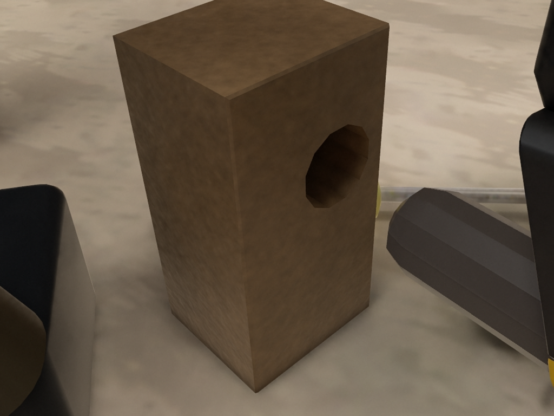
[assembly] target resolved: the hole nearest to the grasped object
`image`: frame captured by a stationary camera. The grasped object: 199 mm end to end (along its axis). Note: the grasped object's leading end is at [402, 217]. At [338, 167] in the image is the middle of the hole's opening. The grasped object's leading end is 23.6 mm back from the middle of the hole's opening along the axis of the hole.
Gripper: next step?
Shift the grasped object 3 mm up in the image and 2 mm toward the camera. Then push it straight in.
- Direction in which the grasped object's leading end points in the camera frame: [-0.67, -0.45, 0.59]
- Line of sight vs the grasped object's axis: 64°
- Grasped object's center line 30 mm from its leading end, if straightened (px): [507, 277]
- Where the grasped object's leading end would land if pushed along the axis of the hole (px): [335, 178]
